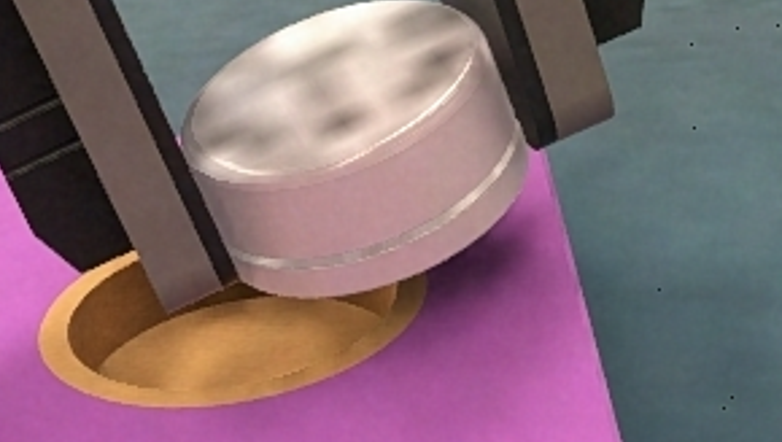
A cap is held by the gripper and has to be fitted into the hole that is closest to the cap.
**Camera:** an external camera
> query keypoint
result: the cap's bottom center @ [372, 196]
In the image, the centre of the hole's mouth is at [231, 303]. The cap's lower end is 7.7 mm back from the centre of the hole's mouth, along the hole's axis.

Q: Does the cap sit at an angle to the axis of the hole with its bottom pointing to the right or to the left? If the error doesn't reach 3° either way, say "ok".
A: Right
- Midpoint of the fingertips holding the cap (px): [337, 110]
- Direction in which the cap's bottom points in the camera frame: [0.36, 0.81, 0.46]

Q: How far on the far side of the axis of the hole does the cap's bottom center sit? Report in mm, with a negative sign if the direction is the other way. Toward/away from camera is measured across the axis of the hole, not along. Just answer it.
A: 0.3
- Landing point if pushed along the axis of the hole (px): [384, 276]

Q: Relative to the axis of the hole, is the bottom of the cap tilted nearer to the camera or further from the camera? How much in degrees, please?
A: Further, 7°

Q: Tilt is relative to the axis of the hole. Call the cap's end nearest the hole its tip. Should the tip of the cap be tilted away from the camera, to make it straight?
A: No
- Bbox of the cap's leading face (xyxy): [221, 104, 530, 299]
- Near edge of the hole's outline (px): [238, 385]
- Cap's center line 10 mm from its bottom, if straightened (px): [355, 89]
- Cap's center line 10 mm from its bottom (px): [334, 101]
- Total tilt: 13°
